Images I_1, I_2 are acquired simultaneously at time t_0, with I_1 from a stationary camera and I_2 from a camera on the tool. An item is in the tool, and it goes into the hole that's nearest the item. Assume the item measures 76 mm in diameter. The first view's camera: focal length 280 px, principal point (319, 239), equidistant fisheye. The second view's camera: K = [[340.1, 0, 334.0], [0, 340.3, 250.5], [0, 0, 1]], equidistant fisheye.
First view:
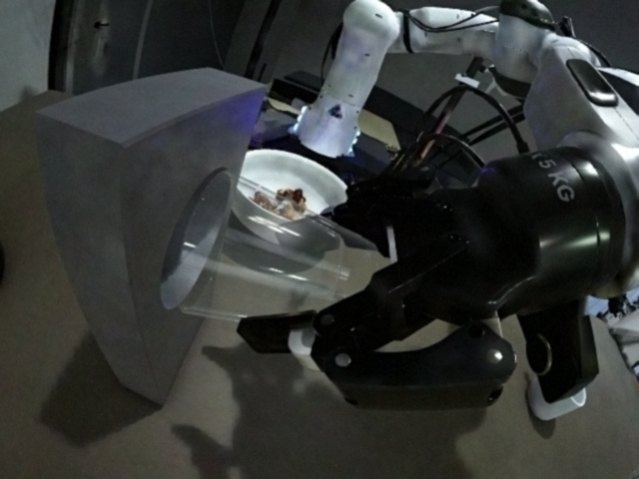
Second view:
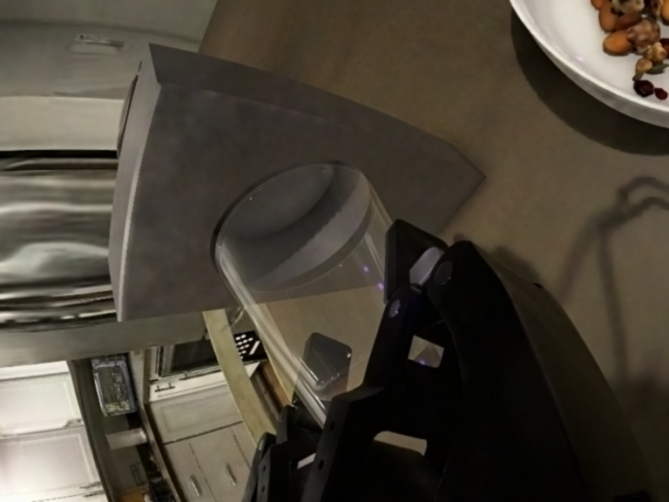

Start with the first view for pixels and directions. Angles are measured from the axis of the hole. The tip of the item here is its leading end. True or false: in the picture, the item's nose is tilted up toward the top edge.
False
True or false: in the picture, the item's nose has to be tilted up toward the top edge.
True
